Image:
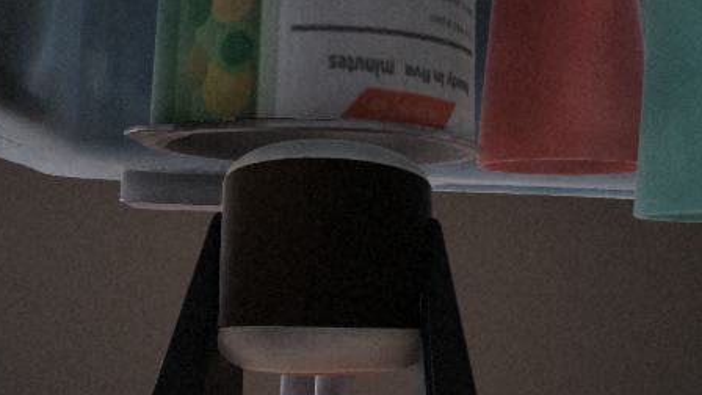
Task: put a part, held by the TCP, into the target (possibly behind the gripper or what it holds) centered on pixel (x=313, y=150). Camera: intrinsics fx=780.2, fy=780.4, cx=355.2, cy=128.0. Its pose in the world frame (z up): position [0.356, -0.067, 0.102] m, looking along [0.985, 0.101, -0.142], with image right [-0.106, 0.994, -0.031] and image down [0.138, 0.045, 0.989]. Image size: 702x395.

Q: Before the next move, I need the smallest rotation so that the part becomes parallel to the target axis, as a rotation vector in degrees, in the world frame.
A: [0, 10, 0]
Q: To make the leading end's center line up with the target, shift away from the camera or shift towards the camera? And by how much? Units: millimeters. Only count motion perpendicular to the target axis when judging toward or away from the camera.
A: Unclear from this view: probably between 21 mm away and 33 mm away. A closer look or another angle would help.
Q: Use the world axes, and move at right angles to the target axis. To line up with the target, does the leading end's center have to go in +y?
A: No
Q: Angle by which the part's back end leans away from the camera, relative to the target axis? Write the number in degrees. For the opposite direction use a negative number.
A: -10
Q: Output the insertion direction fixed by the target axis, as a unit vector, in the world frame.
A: [0.00, 0.00, -1.00]
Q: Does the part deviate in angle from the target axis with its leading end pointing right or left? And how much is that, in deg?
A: Left, 1 degree
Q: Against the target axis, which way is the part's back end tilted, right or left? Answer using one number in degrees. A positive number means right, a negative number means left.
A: 1
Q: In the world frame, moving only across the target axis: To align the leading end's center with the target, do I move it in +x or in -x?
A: +x
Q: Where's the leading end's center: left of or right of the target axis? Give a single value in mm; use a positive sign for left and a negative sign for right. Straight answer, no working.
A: -3
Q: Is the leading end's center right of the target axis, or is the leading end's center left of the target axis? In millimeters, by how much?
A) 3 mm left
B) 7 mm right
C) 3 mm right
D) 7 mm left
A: C
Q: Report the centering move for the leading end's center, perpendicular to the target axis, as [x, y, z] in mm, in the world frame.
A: [29.2, -1.2, 0.0]
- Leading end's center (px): (329, 160)
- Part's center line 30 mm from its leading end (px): (324, 352)
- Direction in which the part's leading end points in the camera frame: [0.01, -0.95, 0.30]
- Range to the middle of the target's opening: 15.6 cm
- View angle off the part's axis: 75 degrees
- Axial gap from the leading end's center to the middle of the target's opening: 5 mm
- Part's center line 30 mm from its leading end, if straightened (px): (322, 351)
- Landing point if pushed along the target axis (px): (330, 131)
